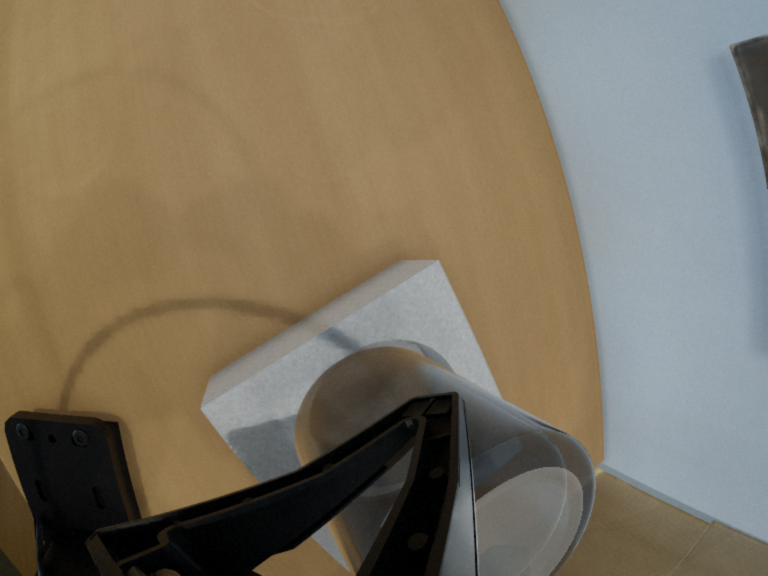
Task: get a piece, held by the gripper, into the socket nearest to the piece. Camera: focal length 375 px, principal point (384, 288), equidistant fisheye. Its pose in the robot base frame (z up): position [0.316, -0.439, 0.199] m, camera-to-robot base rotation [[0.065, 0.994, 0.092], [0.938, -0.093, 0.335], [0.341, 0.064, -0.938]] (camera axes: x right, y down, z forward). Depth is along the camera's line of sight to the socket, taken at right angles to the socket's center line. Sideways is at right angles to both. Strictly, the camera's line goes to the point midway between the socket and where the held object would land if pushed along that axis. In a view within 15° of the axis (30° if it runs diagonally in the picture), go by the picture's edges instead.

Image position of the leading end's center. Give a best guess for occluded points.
(380, 430)
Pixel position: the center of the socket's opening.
(390, 418)
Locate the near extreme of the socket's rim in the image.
(340, 360)
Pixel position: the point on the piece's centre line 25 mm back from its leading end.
(405, 456)
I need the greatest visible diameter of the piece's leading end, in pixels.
169
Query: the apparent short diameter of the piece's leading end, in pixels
144
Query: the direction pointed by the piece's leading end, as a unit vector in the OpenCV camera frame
[-0.36, -0.06, 0.93]
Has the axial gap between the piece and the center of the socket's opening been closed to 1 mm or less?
No
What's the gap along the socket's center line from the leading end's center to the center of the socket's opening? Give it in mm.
15.9 mm
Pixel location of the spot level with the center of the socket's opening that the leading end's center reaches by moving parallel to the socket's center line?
(369, 416)
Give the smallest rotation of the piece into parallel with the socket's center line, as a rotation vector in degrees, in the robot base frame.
[1, 0, 0]
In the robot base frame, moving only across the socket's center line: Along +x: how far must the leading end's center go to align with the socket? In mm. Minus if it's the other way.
+3.7
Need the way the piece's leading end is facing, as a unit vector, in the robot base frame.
[0.00, -0.02, -1.00]
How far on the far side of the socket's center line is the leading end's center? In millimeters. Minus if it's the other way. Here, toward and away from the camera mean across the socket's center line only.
-8.7
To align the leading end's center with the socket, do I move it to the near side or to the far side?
Far side
